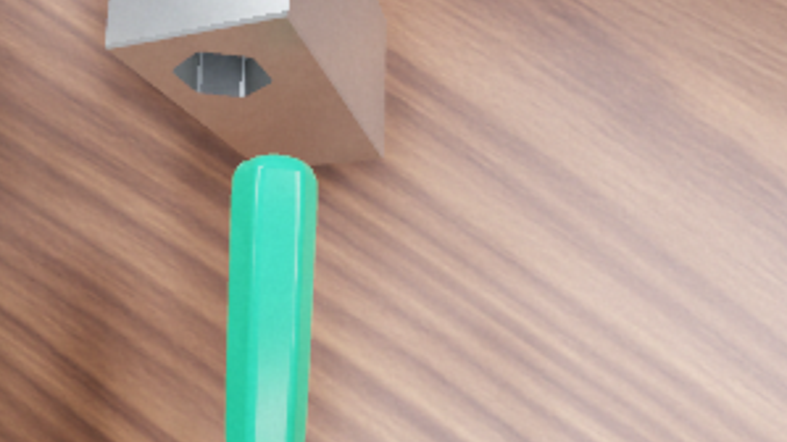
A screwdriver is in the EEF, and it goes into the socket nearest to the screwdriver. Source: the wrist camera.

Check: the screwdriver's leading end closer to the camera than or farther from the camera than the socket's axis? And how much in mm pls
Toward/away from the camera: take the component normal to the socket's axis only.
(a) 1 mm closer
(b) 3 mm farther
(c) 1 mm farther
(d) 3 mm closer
d
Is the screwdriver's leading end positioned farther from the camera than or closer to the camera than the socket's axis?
Closer
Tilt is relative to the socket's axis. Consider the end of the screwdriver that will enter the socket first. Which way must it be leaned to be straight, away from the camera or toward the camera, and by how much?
Away from the camera, 2.6°
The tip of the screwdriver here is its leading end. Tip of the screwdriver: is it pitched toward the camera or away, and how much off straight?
Toward, 2.6°
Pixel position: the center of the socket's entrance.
(222, 76)
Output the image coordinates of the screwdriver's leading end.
(276, 159)
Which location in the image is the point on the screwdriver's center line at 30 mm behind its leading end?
(267, 381)
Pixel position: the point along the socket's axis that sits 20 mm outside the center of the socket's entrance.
(214, 210)
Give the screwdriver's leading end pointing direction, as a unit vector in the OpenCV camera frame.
[0.03, -0.99, 0.13]
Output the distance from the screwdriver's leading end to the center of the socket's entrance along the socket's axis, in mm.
13 mm
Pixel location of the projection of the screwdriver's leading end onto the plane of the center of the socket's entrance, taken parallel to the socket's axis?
(279, 71)
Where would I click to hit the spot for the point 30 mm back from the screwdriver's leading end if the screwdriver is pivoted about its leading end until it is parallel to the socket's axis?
(266, 381)
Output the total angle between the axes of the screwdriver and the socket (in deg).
2.6°
